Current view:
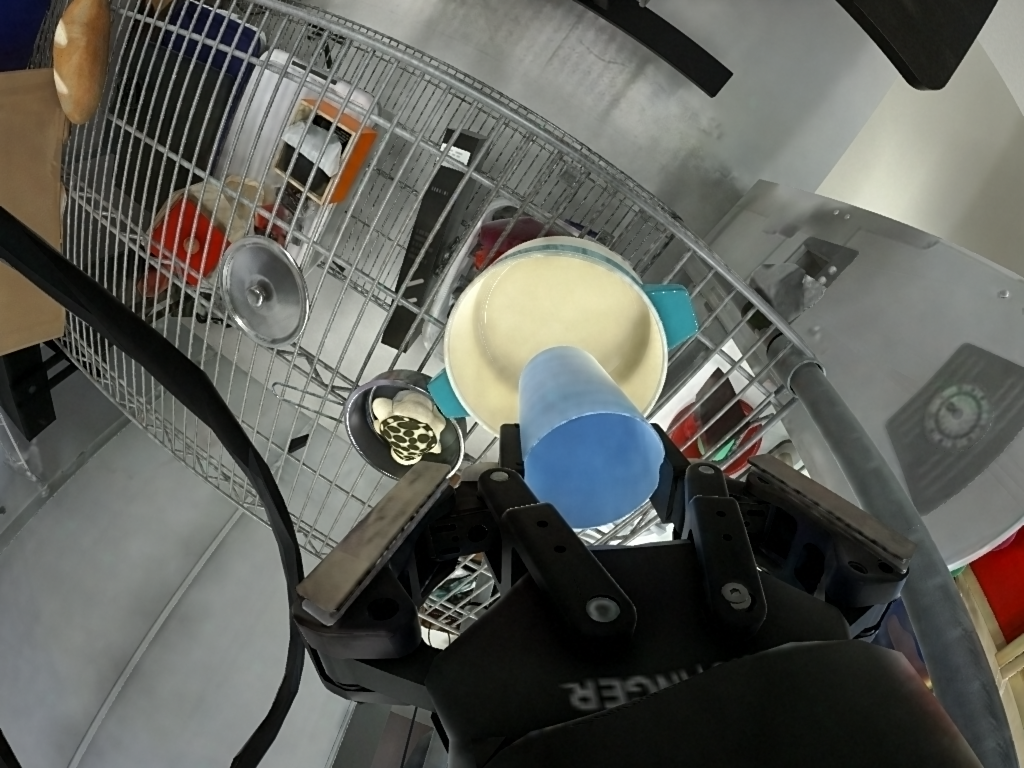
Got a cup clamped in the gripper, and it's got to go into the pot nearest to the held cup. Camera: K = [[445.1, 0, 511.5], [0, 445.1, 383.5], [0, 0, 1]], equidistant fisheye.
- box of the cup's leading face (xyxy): [518, 344, 601, 419]
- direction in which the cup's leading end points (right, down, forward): [-0.07, -0.45, 0.89]
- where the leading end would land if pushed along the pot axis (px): (566, 344)
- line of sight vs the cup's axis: 29 degrees
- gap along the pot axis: 41 mm
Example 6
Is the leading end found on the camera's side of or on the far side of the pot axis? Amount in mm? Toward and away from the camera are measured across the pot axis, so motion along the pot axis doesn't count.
13 mm to the camera's side
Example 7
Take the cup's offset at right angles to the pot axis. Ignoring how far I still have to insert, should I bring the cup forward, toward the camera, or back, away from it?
I should bring it back.
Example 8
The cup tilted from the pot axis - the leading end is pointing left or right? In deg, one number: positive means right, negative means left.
-13
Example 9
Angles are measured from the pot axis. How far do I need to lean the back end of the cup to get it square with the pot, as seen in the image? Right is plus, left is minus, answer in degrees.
-13°
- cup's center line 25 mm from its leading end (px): (571, 412)
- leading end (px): (560, 383)
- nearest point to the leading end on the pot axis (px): (545, 405)
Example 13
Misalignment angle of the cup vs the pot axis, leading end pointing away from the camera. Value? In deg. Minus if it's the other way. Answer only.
+5
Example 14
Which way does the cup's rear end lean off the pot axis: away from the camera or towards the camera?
towards
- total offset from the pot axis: 14 mm
